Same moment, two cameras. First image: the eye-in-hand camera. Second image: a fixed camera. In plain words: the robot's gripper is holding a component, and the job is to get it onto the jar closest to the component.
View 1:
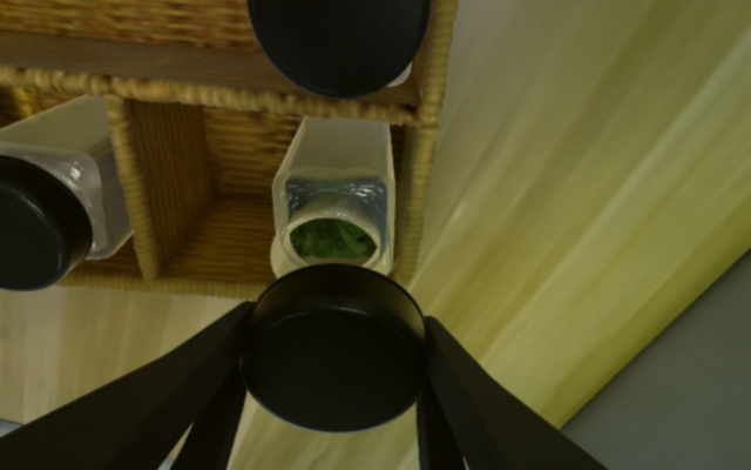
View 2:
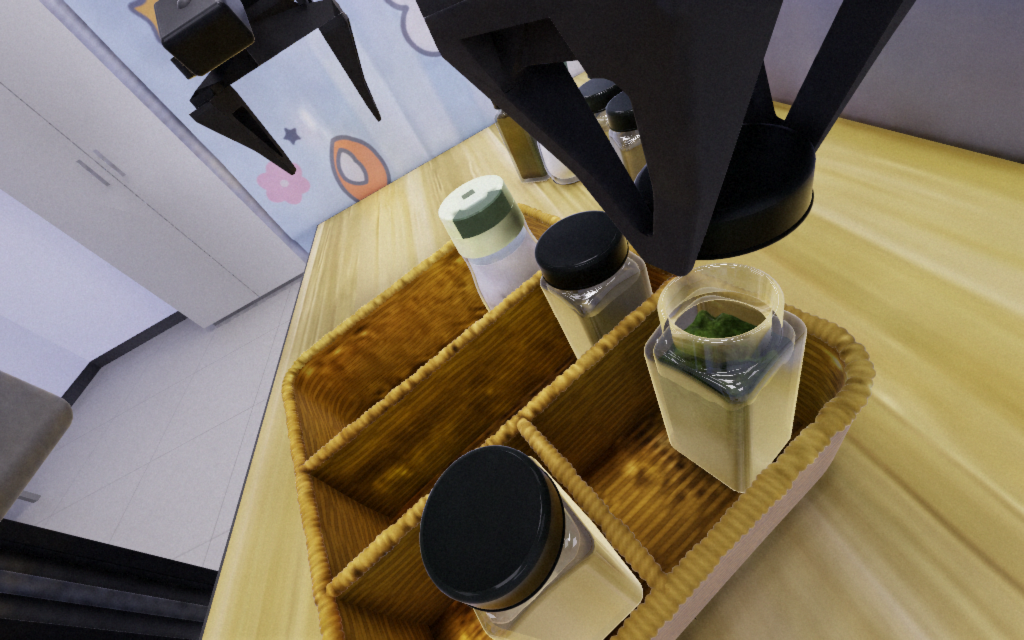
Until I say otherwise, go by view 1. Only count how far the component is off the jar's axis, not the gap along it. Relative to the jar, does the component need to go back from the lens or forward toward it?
Back from the lens, 1.8 mm.
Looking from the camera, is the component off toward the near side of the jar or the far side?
Near side
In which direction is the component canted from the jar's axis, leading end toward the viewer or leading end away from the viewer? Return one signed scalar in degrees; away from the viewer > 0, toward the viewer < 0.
0
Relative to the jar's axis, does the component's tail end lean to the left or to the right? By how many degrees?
0°
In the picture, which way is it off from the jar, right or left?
right
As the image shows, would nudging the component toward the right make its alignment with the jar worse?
Yes
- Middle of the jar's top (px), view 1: (329,263)
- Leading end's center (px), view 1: (338,334)
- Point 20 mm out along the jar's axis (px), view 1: (322,304)
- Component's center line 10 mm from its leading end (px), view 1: (334,365)
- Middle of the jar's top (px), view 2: (716,299)
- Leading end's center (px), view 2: (717,208)
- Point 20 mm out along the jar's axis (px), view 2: (712,254)
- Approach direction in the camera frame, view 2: [0.40, 0.64, 0.65]
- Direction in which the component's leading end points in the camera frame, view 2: [0.40, 0.64, 0.65]
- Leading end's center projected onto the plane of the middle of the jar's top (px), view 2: (722,287)
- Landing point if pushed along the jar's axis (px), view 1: (346,261)
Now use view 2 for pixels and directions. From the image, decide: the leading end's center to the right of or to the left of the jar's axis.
Right
